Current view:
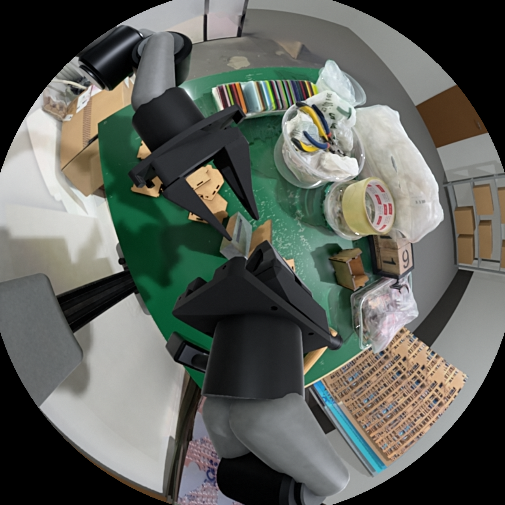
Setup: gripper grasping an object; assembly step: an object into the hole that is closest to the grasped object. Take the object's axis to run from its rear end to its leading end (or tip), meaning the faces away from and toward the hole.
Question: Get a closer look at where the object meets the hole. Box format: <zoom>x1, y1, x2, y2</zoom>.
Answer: <zoom>220, 190, 340, 310</zoom>
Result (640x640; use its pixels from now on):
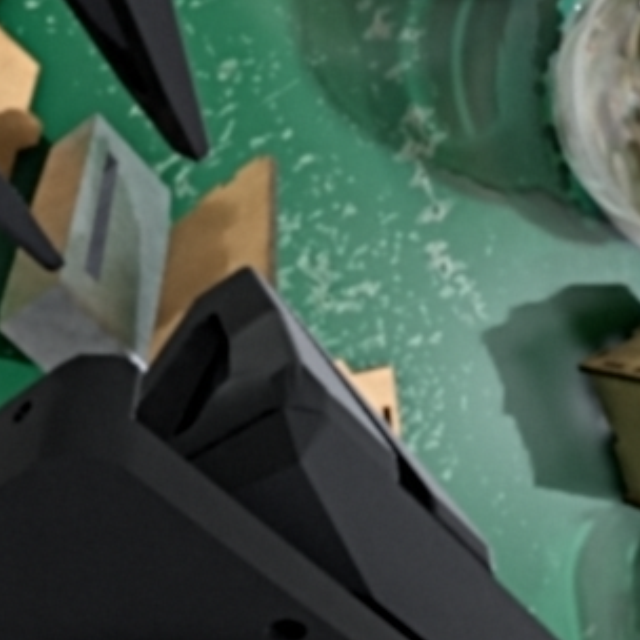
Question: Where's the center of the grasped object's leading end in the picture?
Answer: [163, 296]
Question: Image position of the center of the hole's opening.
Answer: [103, 209]
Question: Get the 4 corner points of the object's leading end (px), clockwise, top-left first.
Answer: [170, 226], [178, 233], [155, 382], [145, 374]
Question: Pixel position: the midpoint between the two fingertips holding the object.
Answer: [234, 292]
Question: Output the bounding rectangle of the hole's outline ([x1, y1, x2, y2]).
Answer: [84, 149, 119, 285]
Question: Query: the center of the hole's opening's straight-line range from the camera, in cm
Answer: 23.2 cm
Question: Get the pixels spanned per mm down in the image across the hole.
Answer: 4.2
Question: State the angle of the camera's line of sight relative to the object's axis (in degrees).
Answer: 62°
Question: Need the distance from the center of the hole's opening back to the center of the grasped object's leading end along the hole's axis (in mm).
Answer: 7 mm
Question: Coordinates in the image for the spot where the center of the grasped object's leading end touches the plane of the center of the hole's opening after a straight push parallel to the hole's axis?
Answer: [141, 312]
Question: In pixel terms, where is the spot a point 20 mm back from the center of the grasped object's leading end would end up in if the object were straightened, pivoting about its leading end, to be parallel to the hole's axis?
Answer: [236, 248]
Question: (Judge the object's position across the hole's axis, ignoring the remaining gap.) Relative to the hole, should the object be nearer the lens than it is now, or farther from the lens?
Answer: Farther
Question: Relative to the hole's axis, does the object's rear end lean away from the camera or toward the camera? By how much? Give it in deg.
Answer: Toward, 7°
